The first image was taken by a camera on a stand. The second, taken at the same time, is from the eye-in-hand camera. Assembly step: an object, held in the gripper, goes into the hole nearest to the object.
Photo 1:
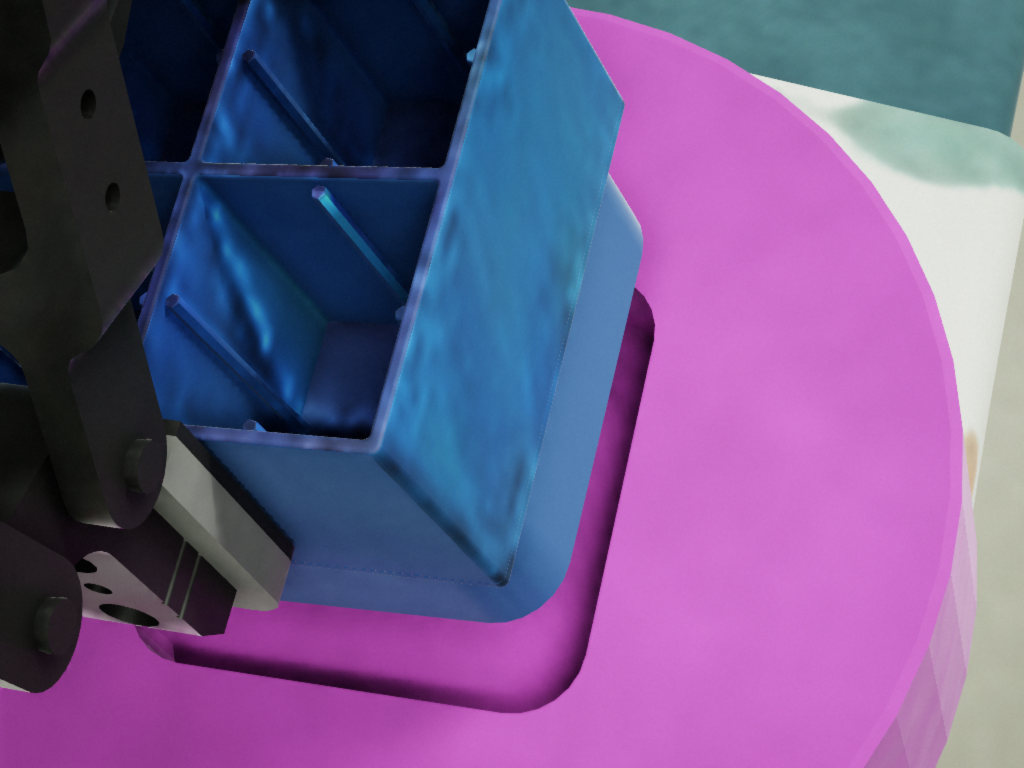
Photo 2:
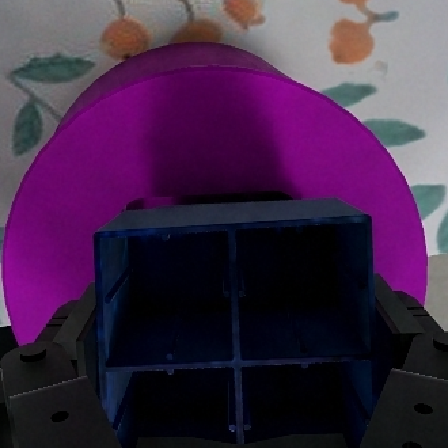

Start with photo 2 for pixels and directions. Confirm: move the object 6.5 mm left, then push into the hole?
Not yet. Tilt the object's back end 8 degrees away from the camera, pivoting on its leading end. Then make that move, and slide it straight in.
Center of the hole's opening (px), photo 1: [393, 465]
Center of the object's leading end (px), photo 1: [394, 392]
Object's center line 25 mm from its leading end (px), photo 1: [309, 299]
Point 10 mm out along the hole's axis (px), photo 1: [372, 433]
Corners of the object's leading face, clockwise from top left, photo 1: [256, 189], [656, 198], [555, 631], [133, 585]
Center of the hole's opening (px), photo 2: [212, 281]
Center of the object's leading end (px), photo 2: [232, 292]
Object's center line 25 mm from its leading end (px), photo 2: [234, 318]
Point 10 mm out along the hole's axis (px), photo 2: [212, 294]
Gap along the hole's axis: 8.2 mm
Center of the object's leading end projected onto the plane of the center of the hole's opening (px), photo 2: [232, 282]
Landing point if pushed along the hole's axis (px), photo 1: [410, 419]
